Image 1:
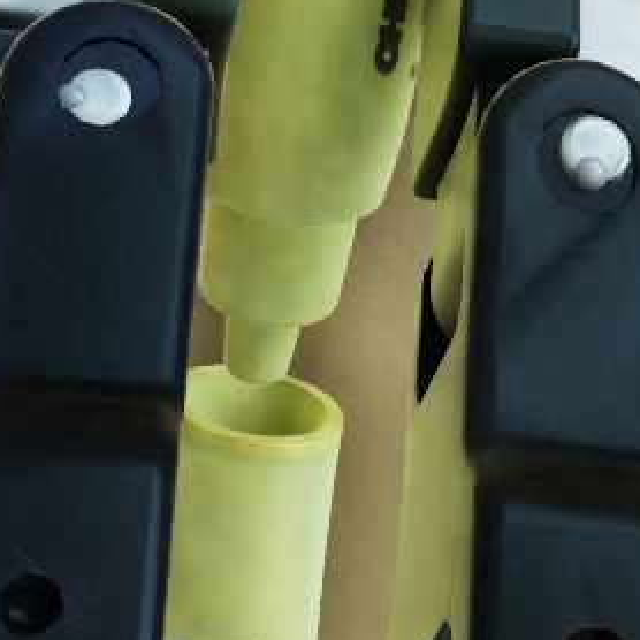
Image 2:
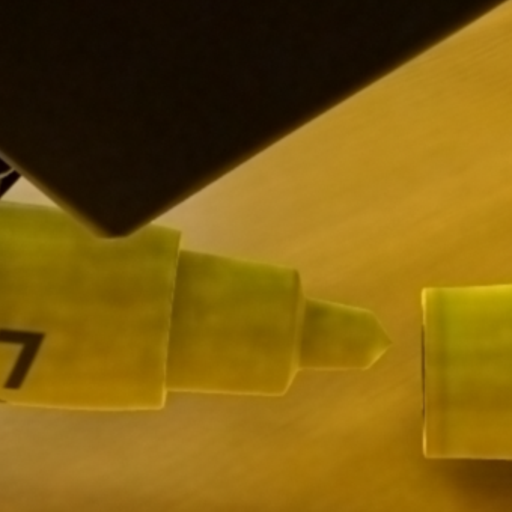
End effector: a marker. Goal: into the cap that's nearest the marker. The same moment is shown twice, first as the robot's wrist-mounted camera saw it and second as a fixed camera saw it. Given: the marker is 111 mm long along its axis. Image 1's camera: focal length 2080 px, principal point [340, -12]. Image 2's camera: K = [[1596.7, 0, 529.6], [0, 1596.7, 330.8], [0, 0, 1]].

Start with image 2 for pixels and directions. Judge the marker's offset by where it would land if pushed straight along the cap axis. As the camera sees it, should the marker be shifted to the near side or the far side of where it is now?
the far side

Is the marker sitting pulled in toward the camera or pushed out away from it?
Pulled in toward the camera, 2 mm.

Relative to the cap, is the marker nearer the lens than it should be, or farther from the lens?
Nearer

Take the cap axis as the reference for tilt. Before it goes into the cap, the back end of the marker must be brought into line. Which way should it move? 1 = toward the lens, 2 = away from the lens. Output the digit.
2

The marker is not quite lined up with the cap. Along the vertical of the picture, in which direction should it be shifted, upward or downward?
Downward

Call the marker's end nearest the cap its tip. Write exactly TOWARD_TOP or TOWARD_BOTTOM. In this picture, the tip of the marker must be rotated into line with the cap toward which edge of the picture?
TOWARD_TOP

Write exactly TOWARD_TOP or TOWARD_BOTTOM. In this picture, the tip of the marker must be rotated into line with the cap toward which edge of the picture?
TOWARD_TOP
